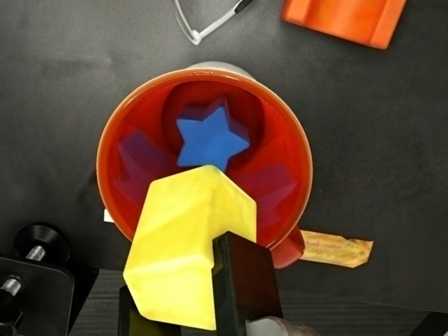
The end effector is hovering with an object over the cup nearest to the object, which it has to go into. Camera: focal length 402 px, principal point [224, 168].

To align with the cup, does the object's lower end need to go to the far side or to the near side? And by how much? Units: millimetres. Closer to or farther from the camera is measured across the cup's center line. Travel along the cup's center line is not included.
4 mm to the near side
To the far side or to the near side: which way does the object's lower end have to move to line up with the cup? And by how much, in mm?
4 mm to the near side
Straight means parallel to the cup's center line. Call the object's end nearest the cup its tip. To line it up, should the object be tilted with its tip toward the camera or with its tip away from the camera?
Tilt it 20.3° with its tip away from the camera.
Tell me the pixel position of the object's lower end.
[201, 204]
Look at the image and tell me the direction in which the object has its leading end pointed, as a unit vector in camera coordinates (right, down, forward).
[0.07, -0.65, 0.76]
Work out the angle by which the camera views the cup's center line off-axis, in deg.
22.4
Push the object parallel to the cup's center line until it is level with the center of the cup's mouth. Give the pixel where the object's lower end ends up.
[203, 187]
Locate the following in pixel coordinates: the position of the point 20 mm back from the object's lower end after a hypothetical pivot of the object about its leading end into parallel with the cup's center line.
[197, 230]
